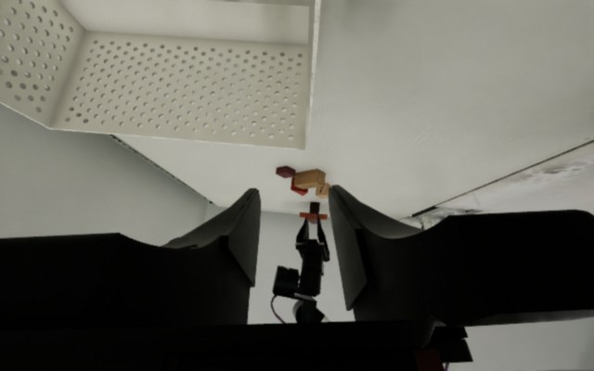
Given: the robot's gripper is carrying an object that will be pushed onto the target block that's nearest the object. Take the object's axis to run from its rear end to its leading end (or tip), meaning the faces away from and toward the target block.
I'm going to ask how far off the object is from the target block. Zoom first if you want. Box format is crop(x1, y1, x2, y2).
crop(280, 170, 380, 270)
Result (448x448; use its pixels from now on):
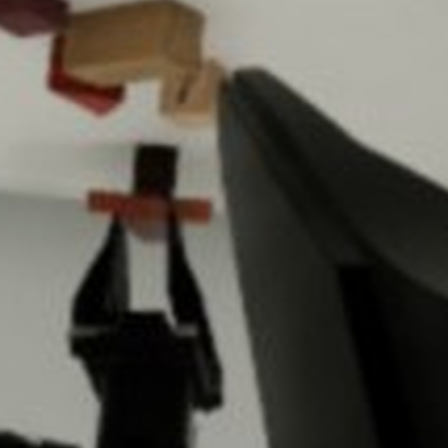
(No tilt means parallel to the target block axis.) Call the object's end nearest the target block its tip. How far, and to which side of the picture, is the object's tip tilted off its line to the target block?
5° to the left
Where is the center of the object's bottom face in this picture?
[151, 210]
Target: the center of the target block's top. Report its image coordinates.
[153, 190]
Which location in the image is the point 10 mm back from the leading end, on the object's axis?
[151, 224]
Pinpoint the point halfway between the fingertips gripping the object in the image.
[148, 220]
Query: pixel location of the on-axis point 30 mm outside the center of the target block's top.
[149, 232]
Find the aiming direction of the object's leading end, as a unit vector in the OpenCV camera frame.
[0.01, -0.95, 0.32]
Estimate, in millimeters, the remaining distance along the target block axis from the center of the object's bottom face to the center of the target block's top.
Hard to tell from this far: about 0 to 48 mm. A closer look would settle it.
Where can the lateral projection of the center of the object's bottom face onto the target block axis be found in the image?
[151, 211]
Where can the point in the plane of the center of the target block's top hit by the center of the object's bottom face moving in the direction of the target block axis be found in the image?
[152, 188]
